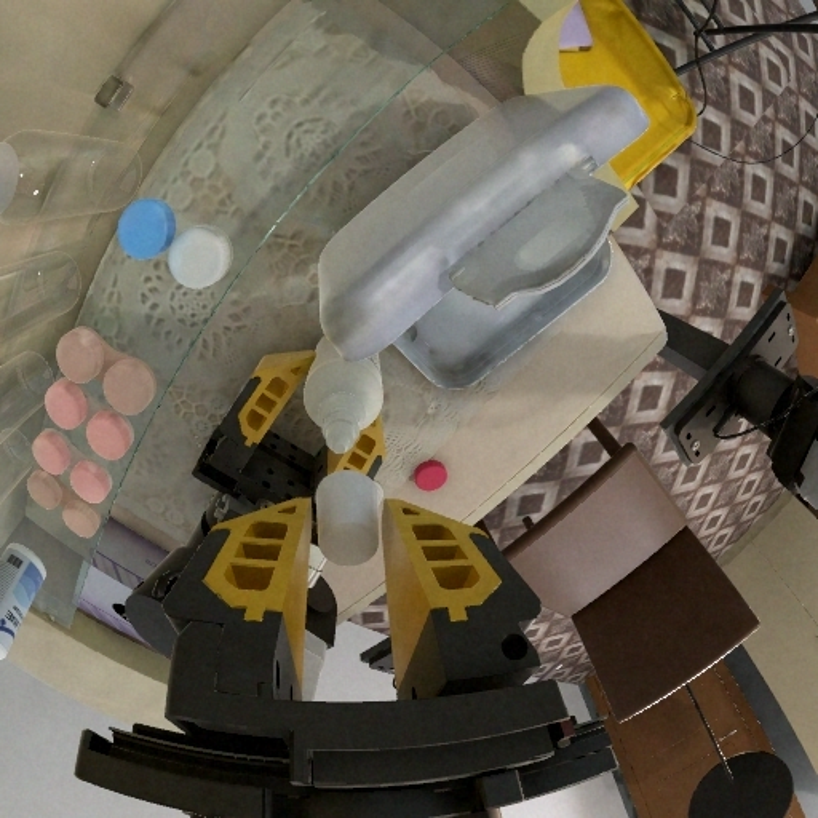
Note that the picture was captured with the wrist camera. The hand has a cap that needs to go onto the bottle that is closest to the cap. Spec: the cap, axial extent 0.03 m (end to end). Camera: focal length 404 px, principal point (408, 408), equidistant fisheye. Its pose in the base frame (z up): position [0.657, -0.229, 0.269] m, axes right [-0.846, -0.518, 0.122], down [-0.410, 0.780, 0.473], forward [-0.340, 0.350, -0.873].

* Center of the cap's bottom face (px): (347, 496)
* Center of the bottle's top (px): (339, 448)
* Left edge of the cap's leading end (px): (315, 496)
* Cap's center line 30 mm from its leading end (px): (348, 545)
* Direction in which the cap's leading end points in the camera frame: [-0.15, -0.35, 0.92]
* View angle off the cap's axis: 33°
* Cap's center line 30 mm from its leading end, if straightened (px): (347, 554)
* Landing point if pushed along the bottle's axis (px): (347, 457)
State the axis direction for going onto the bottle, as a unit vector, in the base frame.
[0.00, 0.00, -1.00]
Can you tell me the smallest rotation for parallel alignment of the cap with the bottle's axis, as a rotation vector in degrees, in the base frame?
[-7, -3, 0]
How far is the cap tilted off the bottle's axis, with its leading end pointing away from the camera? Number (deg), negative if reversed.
8
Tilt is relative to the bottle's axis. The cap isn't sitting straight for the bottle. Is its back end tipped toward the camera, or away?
Toward
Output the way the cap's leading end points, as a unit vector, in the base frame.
[-0.05, 0.13, -0.99]
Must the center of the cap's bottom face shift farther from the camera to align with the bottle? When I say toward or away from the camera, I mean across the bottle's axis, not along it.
No
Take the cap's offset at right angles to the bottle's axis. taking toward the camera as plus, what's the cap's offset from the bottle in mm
-4.6 mm
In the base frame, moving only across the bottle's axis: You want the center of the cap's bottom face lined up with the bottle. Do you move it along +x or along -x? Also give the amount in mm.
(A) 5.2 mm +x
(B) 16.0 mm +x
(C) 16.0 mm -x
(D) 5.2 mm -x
A
